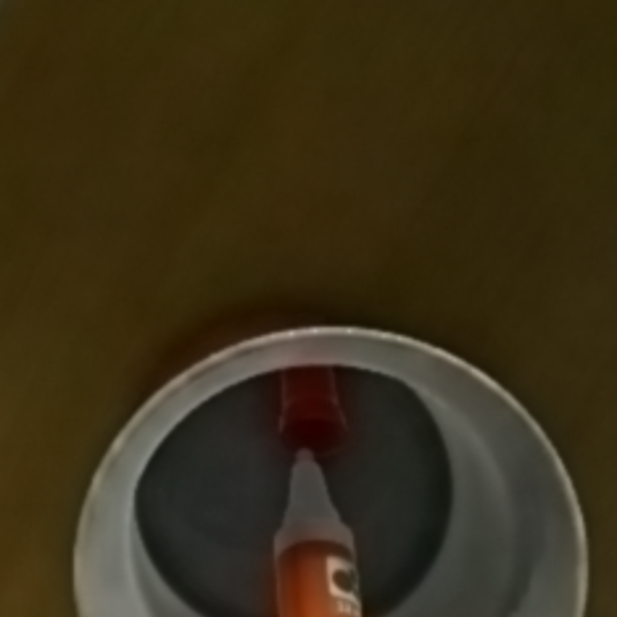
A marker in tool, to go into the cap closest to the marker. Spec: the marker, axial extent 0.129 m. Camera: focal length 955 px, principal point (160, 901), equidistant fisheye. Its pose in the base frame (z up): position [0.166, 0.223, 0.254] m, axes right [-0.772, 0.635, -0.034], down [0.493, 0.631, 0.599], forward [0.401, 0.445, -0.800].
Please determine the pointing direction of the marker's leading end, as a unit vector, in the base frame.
[-0.38, -0.51, -0.77]

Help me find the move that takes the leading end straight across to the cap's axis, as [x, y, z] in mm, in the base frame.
[-1.4, 2.7, -1.1]

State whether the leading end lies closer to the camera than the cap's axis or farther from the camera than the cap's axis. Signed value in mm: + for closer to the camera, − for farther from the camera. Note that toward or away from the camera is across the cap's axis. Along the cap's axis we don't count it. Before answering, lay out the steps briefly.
Leading end at (304, 451), cap at (313, 436)
Gap along the axis ≈ 6.2 mm
Pushed straight in, it lands at (302, 431)
Its miss has a component of 5.6 px closer to the camera
Scale that way ≈ 2.79 px/mm
Offset = 5.6 / 2.79 = 2.0 mm
=> 2.0

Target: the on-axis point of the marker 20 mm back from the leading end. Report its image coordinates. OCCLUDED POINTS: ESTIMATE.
(311, 522)

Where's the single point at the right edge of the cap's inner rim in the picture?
(342, 434)

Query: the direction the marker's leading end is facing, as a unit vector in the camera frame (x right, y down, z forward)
[0.00, -0.97, 0.24]

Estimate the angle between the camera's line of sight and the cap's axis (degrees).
50

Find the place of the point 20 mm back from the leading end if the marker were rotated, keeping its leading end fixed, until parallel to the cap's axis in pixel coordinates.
(310, 523)
